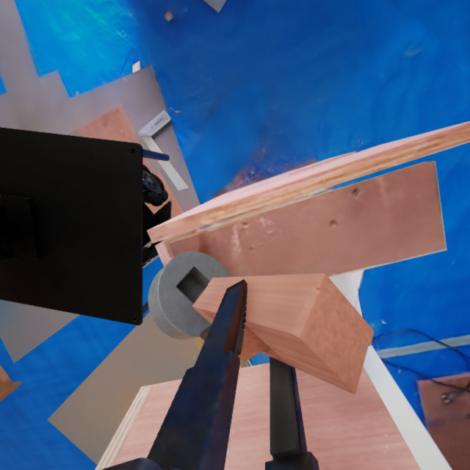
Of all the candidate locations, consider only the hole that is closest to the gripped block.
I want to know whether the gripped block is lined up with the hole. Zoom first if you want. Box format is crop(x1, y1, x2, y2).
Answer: crop(120, 160, 400, 440)
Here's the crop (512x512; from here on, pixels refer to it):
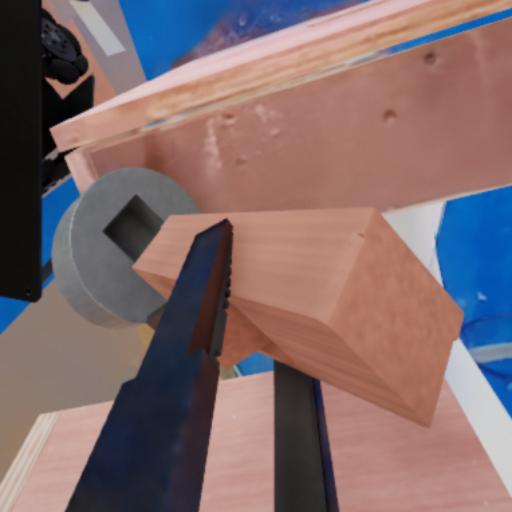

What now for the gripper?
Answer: Swing the gripped block's back end 13° up in the image and 12° away from the camera, pivoting on its leading end. Turn it 4° clockwise, as seen from its back end. Move the gripped block 20.3 mm up in the image and 11.4 mm away from the camera. Then slide it straight in.

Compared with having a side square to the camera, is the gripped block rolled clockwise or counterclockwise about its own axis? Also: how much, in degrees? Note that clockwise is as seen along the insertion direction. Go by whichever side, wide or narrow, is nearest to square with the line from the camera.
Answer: Clockwise, 26°

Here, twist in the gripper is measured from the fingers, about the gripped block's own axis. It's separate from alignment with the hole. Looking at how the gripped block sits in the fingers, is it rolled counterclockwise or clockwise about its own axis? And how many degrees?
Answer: Counterclockwise, 10°

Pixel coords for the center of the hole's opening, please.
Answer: x=147, y=238

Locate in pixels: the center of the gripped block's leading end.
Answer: x=181, y=268

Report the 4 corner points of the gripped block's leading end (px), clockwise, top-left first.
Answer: x=169, y=214, x=227, y=269, x=194, y=323, x=129, y=266

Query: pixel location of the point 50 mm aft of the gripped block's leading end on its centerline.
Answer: x=247, y=282

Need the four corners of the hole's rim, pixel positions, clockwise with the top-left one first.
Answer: x=135, y=193, x=187, y=244, x=159, y=286, x=102, y=231

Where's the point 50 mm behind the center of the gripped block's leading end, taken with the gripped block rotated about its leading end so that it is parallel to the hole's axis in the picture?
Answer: x=253, y=238

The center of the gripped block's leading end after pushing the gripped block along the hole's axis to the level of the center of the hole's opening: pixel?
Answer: x=145, y=283

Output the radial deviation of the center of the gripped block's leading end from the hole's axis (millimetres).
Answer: 23.3 mm
